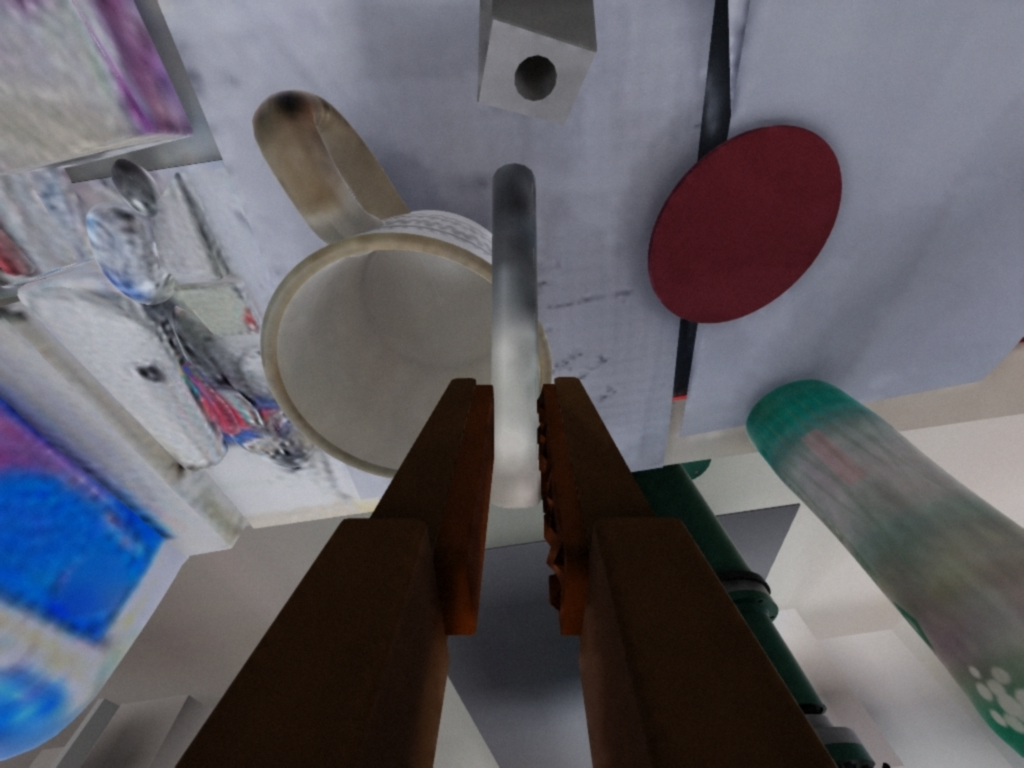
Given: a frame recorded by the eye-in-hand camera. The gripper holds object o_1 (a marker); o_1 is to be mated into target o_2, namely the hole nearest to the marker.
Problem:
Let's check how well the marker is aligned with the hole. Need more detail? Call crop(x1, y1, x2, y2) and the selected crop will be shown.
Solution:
crop(240, 0, 670, 430)
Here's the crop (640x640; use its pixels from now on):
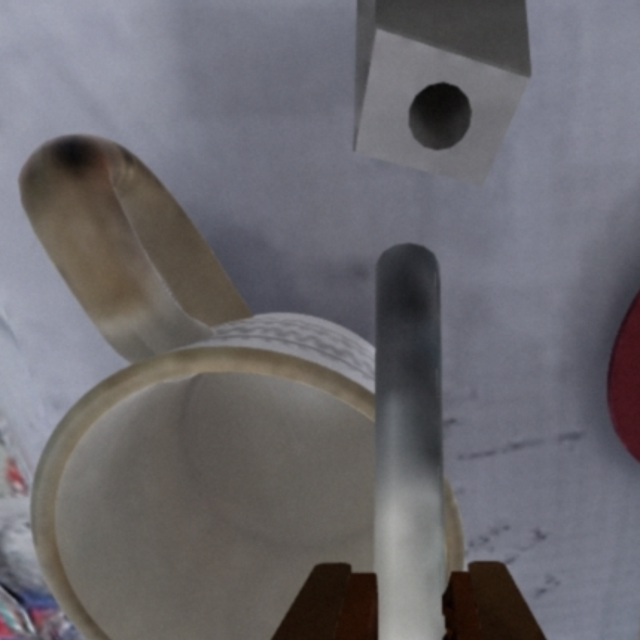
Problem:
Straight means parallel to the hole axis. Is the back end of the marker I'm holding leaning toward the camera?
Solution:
No.
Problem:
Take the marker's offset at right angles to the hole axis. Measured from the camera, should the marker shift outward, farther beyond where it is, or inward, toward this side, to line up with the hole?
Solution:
Outward
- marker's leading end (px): (407, 264)
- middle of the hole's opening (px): (439, 118)
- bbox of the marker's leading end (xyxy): [375, 239, 439, 286]
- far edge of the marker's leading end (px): (409, 286)
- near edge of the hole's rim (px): (440, 82)
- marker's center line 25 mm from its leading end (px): (408, 434)
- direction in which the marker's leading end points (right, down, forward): [0.00, -0.99, 0.16]
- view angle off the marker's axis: 51 deg
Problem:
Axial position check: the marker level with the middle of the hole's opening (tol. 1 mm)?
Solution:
no
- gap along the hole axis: 30.0 mm
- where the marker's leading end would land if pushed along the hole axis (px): (406, 99)
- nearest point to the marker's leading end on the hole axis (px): (443, 279)
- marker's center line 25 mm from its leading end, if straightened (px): (408, 427)
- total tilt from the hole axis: 4 deg
